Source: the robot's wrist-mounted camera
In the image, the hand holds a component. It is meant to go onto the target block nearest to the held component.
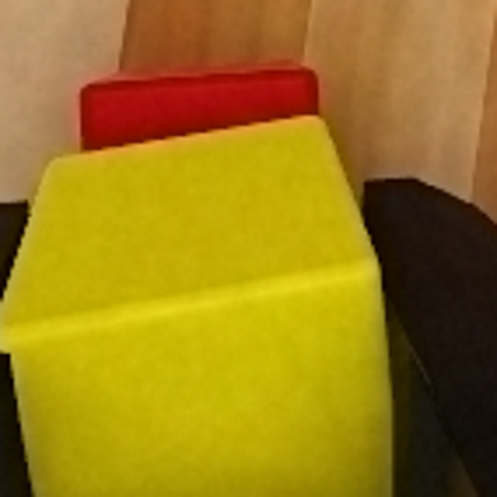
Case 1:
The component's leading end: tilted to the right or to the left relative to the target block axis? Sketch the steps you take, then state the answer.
Leading end at [206, 247]
20 mm back along its center line: [213, 372]
If it were straight, that would be at [204, 306]
The difference has a component of 9.1 px to the right
At about 11.15 px/mm, that's 9.1 / 11.15 = 0.8 mm
Its rear end leans asin(0.8 / 20) = 2° that way, so its leading end points to the left
Final answer: Left
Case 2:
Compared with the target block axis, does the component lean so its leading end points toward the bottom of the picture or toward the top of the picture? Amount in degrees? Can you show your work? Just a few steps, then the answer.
Leading end at [206, 247]
20 mm back along its center line: [213, 372]
If it were straight, that would be at [204, 306]
The difference has a component of 70.5 px toward the bottom of the picture
At about 11.22 px/mm, that's 70.5 / 11.22 = 6.3 mm
Its rear end leans asin(6.3 / 20) = 18° that way, so its leading end points toward the top of the picture
Final answer: 18° up
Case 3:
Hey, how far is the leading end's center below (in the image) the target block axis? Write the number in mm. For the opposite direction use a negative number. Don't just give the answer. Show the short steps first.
Leading end at [206, 247], target block at [206, 195]
Gap along the axis ≈ 7.7 mm
Pushed straight on, it lands at [207, 231]
Its miss has a component of 36.2 px toward the bottom of the picture
Scale that way ≈ 8.16 px/mm
Offset = 36.2 / 8.16 = 4.4 mm
Final answer: +4.4
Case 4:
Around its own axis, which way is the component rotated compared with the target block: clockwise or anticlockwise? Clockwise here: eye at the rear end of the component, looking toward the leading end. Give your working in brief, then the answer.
Across its leading end, its midline runs from [74, 271] to [335, 224]
Matched to the target block, that would run from [72, 261] to [336, 234]
So it's rolled about 5° anticlockwise
Final answer: Anticlockwise
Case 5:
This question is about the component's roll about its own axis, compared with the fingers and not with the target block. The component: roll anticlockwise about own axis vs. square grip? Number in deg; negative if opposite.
+6
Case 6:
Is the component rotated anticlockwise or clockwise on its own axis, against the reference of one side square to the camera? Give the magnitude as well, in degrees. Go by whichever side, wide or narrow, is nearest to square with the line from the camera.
6° anticlockwise
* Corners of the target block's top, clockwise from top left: [76, 84], [317, 67], [333, 302], [90, 327]
